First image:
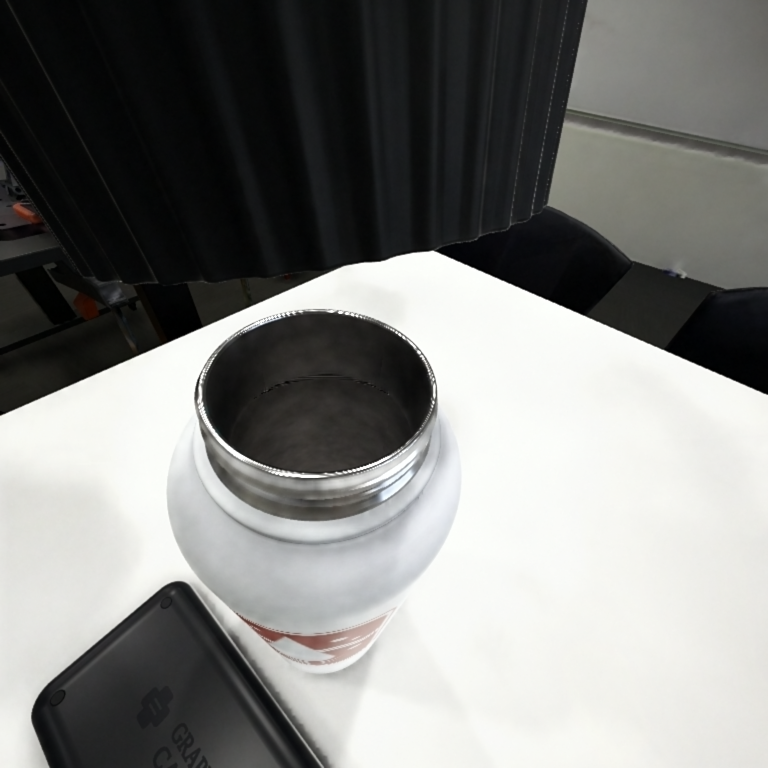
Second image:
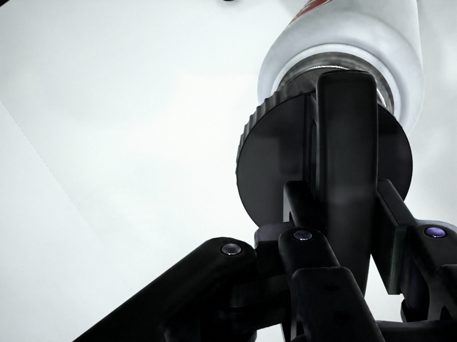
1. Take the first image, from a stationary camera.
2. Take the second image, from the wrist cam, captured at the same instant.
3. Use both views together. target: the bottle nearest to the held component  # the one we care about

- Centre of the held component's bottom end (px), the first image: (323, 218)
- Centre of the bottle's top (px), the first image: (324, 372)
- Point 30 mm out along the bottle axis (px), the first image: (322, 255)
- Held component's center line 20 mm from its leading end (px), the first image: (292, 52)
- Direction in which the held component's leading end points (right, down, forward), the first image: [0.10, 0.82, 0.57]
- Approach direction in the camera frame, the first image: [-0.12, 0.69, 0.71]
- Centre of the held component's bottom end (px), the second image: (316, 155)
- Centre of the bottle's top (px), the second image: (328, 121)
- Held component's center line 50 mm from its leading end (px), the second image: (335, 208)
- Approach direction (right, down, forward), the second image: [0.29, -0.48, 0.83]
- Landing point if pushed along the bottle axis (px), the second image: (327, 122)
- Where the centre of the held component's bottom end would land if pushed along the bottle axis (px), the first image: (325, 373)
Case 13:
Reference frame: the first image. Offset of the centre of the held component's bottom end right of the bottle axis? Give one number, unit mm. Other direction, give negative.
0
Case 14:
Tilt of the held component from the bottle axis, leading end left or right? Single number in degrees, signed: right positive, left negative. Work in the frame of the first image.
11
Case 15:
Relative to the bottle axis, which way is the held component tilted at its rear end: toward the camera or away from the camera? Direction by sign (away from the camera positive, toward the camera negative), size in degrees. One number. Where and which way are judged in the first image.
13
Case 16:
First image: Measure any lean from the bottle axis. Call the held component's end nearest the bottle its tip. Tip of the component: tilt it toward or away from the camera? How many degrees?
Away, 13°
